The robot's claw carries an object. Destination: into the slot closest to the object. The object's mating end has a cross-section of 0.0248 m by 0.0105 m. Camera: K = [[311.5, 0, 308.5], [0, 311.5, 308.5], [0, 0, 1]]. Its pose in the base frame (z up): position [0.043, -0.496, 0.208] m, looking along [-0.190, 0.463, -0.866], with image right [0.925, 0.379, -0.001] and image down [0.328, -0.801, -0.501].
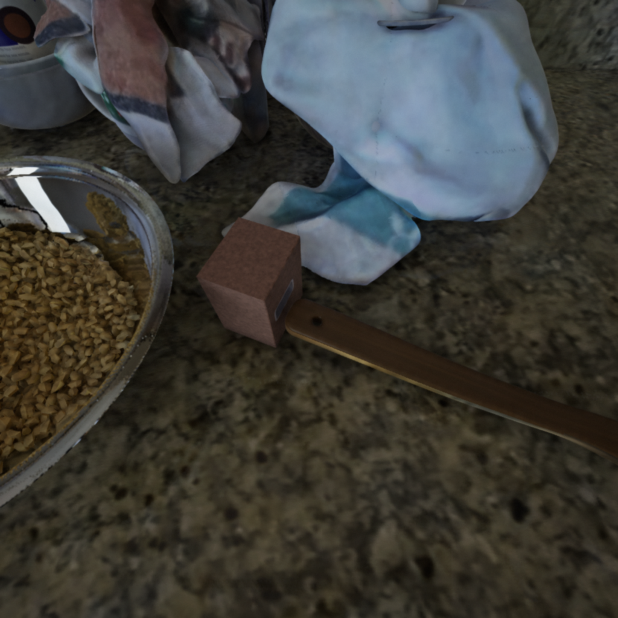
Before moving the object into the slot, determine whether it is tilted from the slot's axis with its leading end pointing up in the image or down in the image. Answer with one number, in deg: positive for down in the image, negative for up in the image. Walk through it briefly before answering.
Leading end at (288, 312)
50 mm back along its center line: (362, 342)
If it were straight, that would be at (363, 339)
The difference has a component of 3.5 px down in the image
At about 1.63 px/mm, that's 3.5 / 1.63 = 2.1 mm
Its tail end leans asin(2.1 / 50) = 2° that way, so its leading end points up in the image
=> -2

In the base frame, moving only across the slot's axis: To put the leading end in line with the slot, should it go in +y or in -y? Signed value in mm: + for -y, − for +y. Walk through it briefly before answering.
Move down in the image ≈ -6.9 mm, along [0.00, -0.89, -0.46]
Move away from the camera ≈ 2.0 mm, along [0.00, 0.46, -0.89]
y: -6.9 × -0.89 + 2.0 × 0.46 = 7.1 mm
=> -7.1

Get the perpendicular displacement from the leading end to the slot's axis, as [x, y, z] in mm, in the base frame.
[0.0, 7.0, 1.4]

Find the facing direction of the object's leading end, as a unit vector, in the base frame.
[-1.00, 0.01, 0.08]

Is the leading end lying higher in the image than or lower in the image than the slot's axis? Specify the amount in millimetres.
6.9 mm lower

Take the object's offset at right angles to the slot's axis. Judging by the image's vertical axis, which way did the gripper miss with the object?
Down

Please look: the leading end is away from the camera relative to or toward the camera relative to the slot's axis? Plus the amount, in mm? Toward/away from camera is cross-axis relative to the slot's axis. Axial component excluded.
Can't tell exactly from this view: probably between 9.0 mm toward and 1.0 mm away. I'd look again from closer, or from another side.

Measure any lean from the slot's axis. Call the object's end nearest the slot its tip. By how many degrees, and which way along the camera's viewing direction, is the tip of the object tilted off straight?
4° toward the camera

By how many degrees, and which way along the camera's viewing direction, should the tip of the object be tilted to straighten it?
4° away from the camera
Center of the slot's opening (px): (284, 299)
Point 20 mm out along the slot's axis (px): (313, 309)
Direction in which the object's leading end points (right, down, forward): [-0.92, -0.37, 0.13]
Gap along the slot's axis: 6.0 mm
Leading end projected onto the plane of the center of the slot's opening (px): (280, 309)
